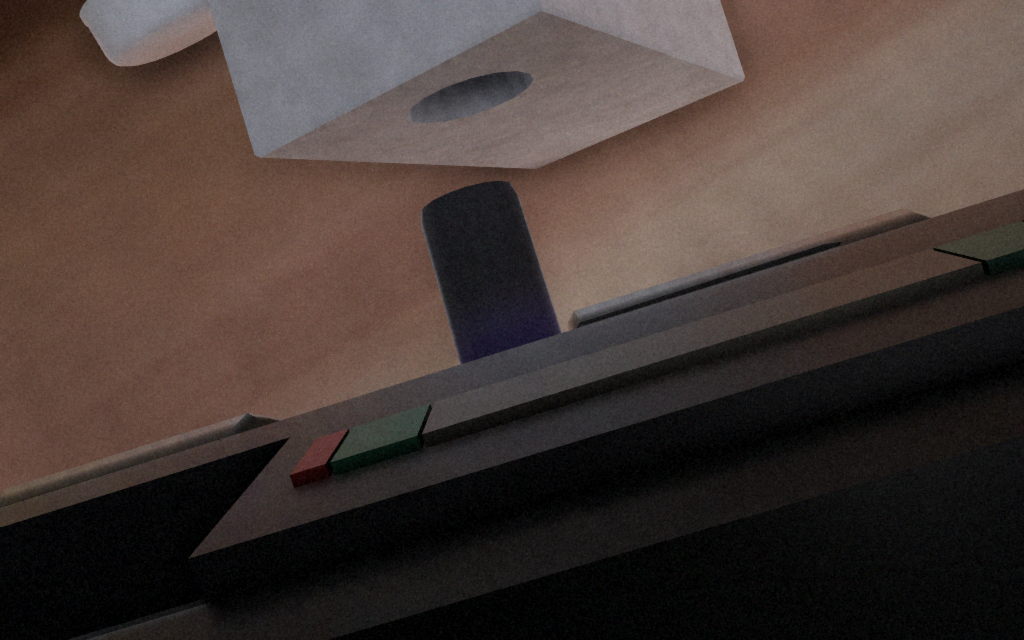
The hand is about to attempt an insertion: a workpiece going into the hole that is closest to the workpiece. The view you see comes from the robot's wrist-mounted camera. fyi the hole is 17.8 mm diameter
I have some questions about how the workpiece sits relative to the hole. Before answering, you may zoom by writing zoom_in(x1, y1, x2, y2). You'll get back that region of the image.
zoom_in(250, 0, 700, 450)
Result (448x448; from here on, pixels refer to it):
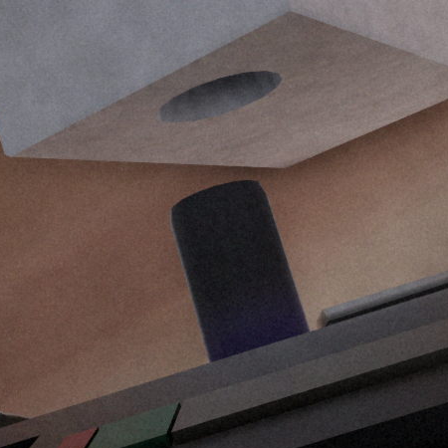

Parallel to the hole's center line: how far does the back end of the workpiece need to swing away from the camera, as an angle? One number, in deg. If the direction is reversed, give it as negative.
5

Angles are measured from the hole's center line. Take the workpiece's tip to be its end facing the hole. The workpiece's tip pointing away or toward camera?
away
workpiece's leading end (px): [215, 199]
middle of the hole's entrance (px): [219, 97]
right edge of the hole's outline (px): [282, 78]
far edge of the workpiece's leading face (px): [220, 210]
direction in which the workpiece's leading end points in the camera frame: [-0.30, -0.95, 0.12]
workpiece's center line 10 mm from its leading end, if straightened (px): [237, 267]
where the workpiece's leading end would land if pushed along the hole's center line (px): [187, 107]
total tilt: 5°
